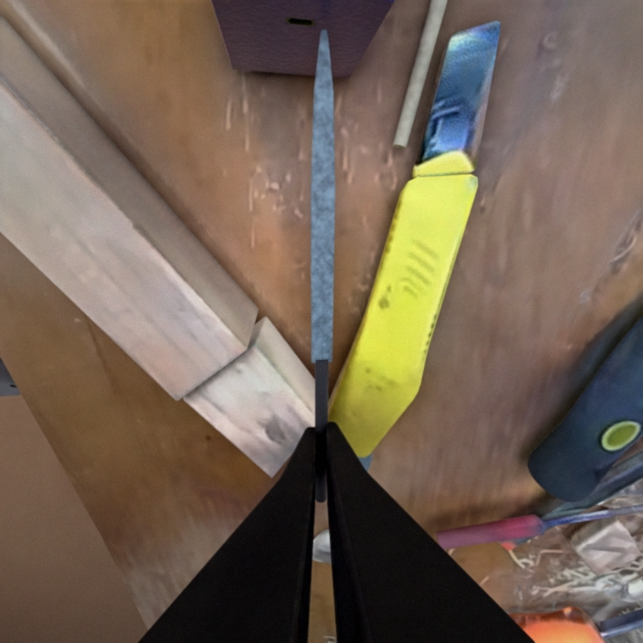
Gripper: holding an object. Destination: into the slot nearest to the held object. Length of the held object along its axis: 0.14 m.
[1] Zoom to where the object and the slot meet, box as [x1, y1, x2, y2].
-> [210, 0, 430, 220]
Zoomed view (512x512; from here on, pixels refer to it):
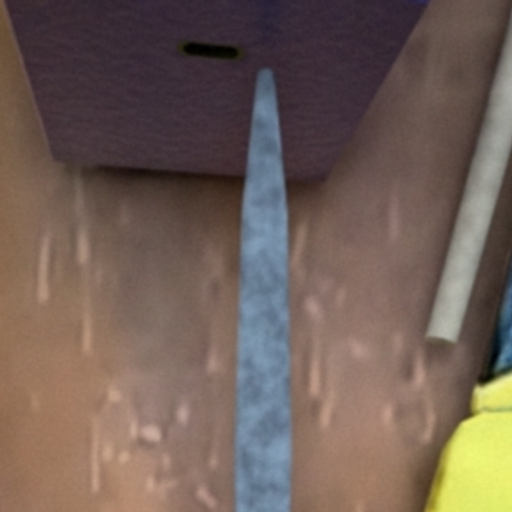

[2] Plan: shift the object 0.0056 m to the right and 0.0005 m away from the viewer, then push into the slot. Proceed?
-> Not yet. That move goes the wrong way. Swing the object's rear end 3° away from the viewer, pivoting on its leading end. Shift the object 0.0056 m to the left and 0.0005 m away from the viewer. Then guide it straight in.
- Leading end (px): x=265, y=73
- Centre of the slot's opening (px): x=210, y=51
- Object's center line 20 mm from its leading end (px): x=264, y=298
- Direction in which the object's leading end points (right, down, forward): [0.00, -0.96, -0.29]
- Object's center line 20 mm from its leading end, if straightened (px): x=261, y=301
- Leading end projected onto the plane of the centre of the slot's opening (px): x=265, y=50
